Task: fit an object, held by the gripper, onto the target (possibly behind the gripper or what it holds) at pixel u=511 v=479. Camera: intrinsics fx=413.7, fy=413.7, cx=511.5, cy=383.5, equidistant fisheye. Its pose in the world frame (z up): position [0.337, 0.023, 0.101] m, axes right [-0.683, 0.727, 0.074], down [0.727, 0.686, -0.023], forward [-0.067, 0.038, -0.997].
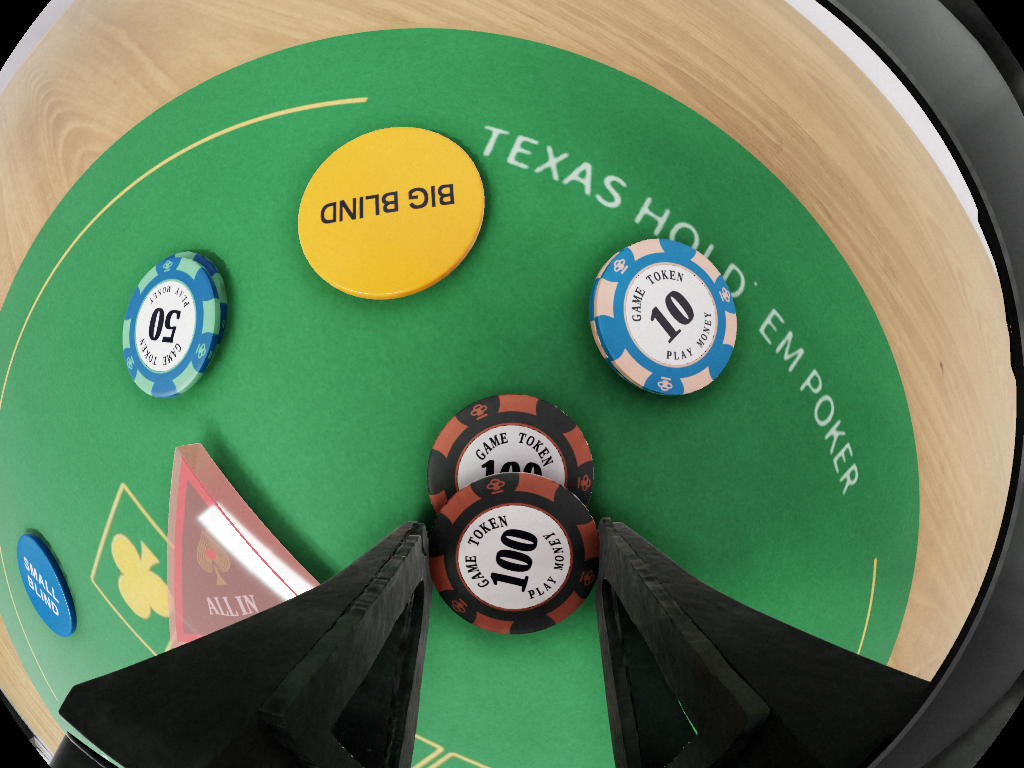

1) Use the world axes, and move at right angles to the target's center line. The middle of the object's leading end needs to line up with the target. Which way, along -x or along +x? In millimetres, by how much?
12.6 mm -x

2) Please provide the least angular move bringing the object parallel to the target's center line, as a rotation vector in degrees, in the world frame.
[-7, 1, 0]

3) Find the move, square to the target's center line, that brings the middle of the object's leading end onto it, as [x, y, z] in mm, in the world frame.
[-12.6, -12.2, 0.0]

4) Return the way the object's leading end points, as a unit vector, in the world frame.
[0.01, 0.11, -0.99]

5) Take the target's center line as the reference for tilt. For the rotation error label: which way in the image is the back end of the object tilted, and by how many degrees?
Left, 3°

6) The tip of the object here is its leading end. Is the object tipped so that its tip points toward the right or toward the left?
Its tip points toward the right.

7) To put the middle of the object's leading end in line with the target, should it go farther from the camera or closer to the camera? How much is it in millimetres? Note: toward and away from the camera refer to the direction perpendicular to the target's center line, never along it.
17.1 mm closer

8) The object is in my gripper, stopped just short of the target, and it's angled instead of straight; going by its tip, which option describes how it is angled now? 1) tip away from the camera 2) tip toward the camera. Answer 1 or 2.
1

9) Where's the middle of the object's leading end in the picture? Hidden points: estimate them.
[514, 555]

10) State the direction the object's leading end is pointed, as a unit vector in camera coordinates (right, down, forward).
[0.00, 0.11, 0.99]

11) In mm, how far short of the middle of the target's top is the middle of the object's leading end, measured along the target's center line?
Unclear when looking along the axis: probably 0 to 7 mm. A side view would settle it.

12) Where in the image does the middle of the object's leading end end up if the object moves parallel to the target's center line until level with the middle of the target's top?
[513, 549]
